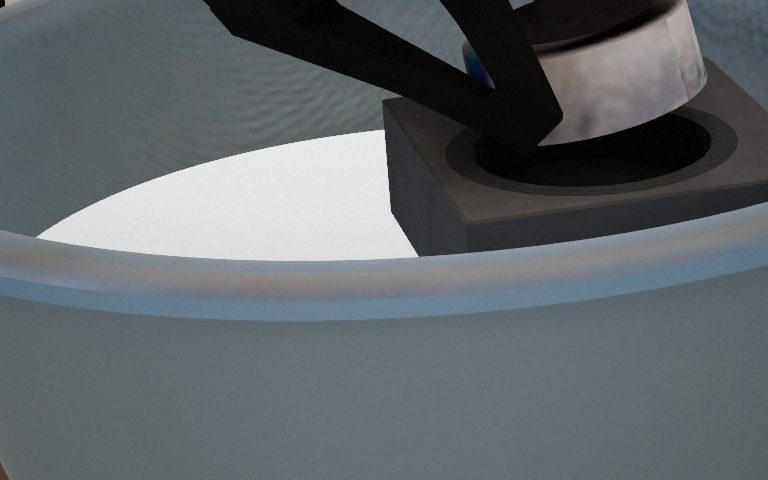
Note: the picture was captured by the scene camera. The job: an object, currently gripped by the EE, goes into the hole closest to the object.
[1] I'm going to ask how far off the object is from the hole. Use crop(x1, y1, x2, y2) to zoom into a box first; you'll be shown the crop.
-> crop(348, 0, 768, 420)
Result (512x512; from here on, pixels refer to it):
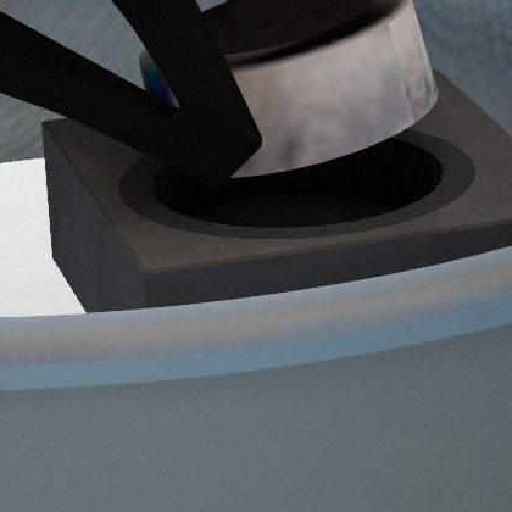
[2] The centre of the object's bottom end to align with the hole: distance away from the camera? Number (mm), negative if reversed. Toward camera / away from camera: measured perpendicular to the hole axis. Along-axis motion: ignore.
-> -9
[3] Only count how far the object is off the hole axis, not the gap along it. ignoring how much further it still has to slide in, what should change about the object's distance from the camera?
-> make it closer
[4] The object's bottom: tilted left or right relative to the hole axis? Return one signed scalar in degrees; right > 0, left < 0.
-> 10
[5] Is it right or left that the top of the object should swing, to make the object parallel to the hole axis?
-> right
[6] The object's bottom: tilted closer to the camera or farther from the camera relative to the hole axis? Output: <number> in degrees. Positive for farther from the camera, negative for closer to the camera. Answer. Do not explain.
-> -1
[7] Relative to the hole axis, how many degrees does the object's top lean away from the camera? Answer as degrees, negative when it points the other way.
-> 1
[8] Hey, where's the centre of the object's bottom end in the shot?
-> (296, 123)
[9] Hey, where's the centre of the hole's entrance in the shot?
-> (295, 177)
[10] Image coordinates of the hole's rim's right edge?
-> (443, 169)
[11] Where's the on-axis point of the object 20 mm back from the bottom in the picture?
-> (273, 26)
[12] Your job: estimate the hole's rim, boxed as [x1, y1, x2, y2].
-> [150, 130, 442, 227]
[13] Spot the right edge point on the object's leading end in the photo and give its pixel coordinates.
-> (438, 91)
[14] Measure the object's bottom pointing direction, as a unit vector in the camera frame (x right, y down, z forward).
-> [0.25, 0.91, 0.32]
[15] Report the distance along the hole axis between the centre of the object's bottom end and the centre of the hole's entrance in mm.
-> 8 mm
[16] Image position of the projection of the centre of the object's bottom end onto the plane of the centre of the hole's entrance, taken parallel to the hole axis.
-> (298, 162)
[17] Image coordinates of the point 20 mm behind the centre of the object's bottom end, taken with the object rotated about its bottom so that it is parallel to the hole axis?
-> (291, 24)
